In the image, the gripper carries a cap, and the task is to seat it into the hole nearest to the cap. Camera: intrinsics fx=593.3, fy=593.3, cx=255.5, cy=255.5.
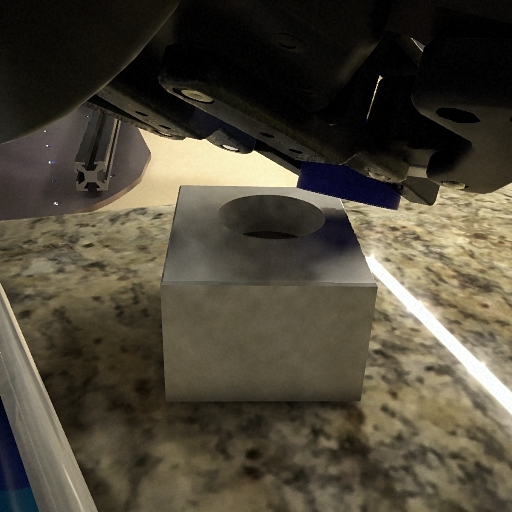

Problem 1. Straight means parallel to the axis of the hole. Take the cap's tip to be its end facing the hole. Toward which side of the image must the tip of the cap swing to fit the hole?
Right
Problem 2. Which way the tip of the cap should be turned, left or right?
It should be turned to the right.
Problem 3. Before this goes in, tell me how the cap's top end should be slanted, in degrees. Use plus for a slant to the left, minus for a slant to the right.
+9°
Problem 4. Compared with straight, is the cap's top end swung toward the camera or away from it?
The top end is swung away from the camera.
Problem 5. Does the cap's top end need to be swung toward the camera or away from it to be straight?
The top end needs to be swung toward the camera.
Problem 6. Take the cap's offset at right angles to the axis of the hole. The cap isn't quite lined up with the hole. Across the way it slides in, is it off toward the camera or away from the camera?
toward
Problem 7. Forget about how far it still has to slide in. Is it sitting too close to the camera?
Yes
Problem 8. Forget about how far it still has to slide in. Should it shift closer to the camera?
No
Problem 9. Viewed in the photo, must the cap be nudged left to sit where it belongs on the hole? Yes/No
Yes
